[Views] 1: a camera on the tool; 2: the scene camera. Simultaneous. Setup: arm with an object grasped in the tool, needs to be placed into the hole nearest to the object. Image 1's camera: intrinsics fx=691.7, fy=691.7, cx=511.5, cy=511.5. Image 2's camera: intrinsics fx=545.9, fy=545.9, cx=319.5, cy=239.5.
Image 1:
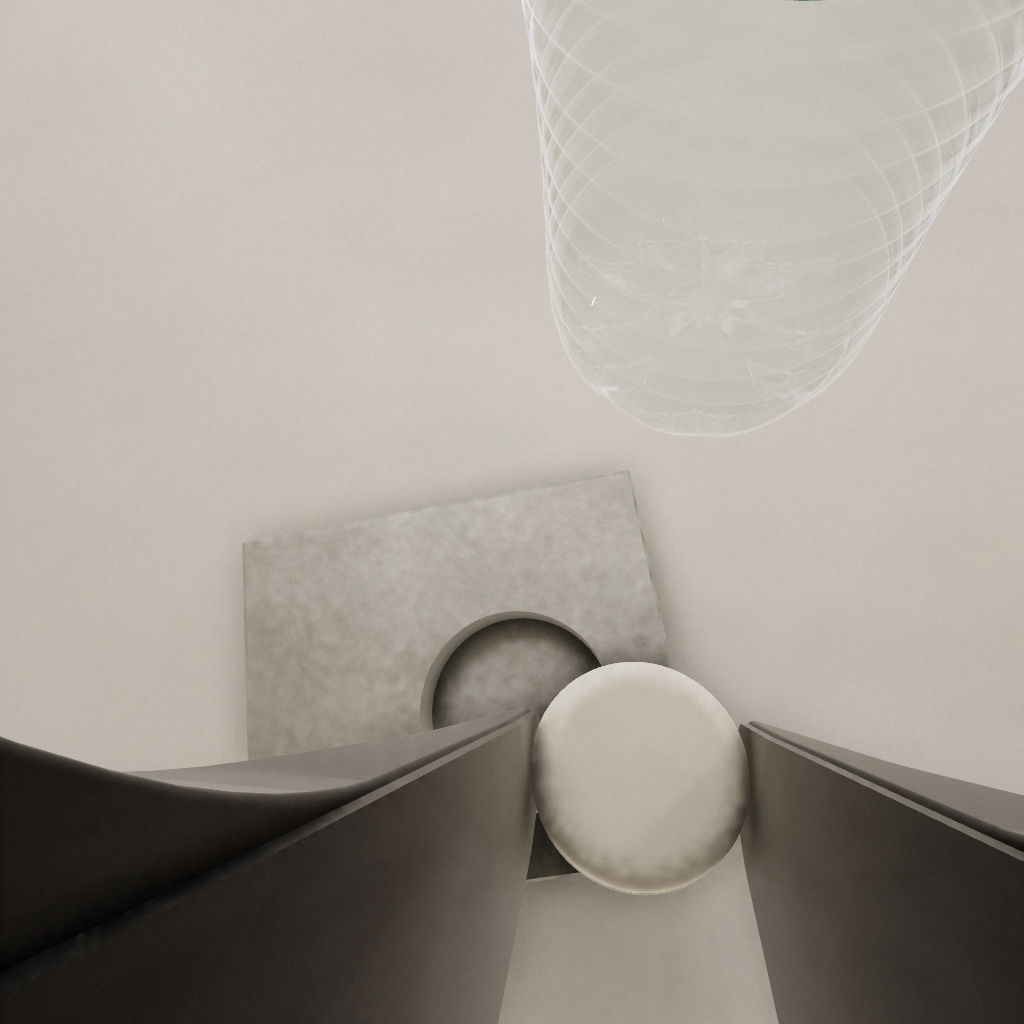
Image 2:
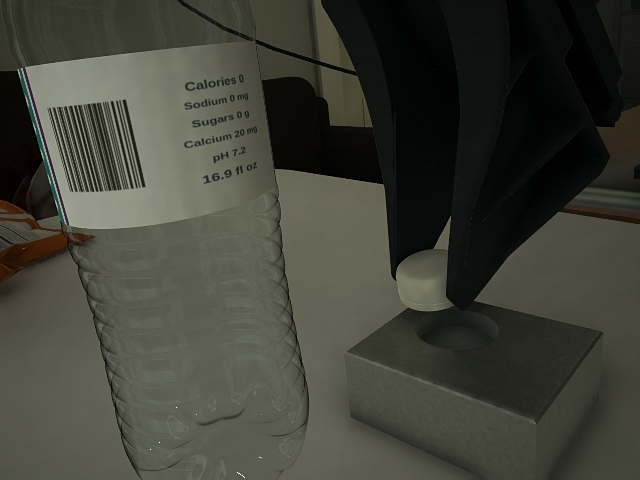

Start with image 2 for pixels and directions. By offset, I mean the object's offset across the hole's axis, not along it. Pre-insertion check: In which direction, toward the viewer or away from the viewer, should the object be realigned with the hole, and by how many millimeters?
Toward the viewer, 18.8 mm
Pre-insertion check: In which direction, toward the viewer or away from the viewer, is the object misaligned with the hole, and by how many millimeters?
Away from the viewer, 18.8 mm
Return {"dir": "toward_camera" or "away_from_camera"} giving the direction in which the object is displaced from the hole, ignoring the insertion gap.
{"dir": "away_from_camera"}
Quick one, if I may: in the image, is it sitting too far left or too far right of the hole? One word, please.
left
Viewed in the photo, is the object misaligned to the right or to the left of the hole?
Left
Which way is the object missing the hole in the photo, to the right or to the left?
It's missing it to the left.
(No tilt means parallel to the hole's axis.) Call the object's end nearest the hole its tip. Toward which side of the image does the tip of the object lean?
Right
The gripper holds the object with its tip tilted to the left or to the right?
The tip is tilted to the right.
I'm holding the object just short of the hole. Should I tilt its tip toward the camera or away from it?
Toward the camera.
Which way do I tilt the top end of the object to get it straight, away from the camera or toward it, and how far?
Away from the camera, 8 degrees
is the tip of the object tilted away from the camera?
yes
